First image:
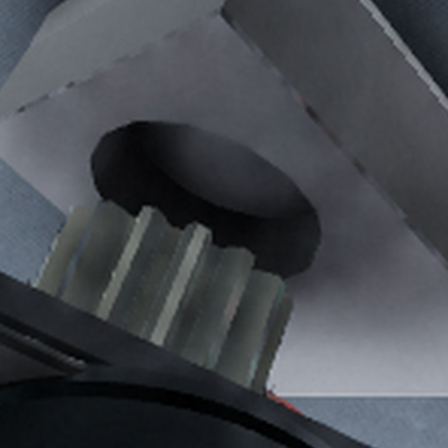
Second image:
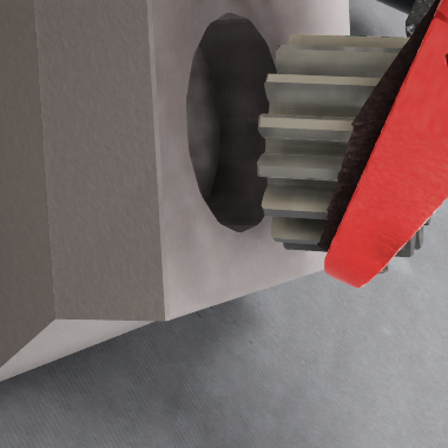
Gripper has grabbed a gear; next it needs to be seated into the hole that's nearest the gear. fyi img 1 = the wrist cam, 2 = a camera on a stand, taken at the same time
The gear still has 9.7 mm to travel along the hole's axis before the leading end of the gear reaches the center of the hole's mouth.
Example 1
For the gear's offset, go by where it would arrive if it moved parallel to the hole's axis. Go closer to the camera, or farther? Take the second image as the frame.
Closer.
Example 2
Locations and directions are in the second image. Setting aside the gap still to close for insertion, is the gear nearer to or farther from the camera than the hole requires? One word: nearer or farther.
farther
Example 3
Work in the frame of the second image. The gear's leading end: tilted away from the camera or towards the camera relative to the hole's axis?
towards
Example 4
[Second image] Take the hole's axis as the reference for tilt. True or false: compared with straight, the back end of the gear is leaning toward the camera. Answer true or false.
false
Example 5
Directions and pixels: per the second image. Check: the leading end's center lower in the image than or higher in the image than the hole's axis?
lower
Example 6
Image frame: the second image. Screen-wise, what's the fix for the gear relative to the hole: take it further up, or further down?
Take it further up on the screen.
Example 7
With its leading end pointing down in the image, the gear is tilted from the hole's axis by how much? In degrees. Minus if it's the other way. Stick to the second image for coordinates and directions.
-4.3
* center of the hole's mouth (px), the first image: [201, 208]
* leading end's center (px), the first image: [175, 265]
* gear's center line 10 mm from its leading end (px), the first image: [154, 316]
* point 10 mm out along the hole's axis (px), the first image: [179, 253]
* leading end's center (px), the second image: [291, 142]
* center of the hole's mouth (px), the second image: [239, 123]
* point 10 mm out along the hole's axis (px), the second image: [285, 121]
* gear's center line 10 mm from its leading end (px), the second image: [340, 144]
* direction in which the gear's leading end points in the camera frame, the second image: [-0.98, -0.06, 0.21]
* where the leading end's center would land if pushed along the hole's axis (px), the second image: [247, 143]
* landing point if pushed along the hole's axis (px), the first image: [196, 222]
